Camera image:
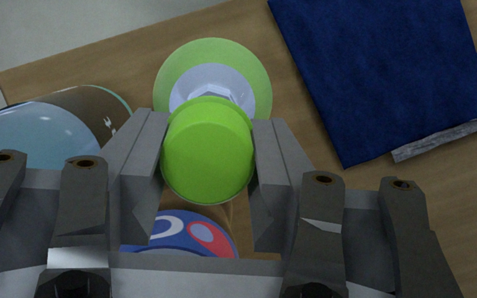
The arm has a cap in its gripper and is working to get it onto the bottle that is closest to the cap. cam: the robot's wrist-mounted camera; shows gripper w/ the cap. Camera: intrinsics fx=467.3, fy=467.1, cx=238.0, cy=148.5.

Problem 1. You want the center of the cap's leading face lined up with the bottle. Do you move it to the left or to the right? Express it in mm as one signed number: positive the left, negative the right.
-0.3
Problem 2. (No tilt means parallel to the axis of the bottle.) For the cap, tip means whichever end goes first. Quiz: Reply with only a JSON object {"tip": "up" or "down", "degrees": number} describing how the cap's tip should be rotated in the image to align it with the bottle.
{"tip": "down", "degrees": 7}
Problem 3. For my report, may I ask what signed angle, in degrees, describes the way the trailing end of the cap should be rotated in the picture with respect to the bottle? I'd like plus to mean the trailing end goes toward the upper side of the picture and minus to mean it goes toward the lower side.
+7°
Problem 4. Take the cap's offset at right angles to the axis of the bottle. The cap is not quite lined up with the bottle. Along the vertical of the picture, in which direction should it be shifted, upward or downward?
Upward
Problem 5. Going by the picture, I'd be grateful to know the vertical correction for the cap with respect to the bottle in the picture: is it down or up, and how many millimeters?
Up, 1.6 mm
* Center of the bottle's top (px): (211, 117)
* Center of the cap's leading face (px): (209, 141)
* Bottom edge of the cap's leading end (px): (209, 183)
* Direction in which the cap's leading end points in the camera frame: [-0.03, -0.34, 0.94]
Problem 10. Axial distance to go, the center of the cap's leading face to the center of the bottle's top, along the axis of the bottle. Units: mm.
Can't tell exactly from nearly end-on: roughly 39 to 60 mm. A side view would help.
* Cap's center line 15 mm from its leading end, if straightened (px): (208, 150)
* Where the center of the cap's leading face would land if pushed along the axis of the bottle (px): (210, 121)
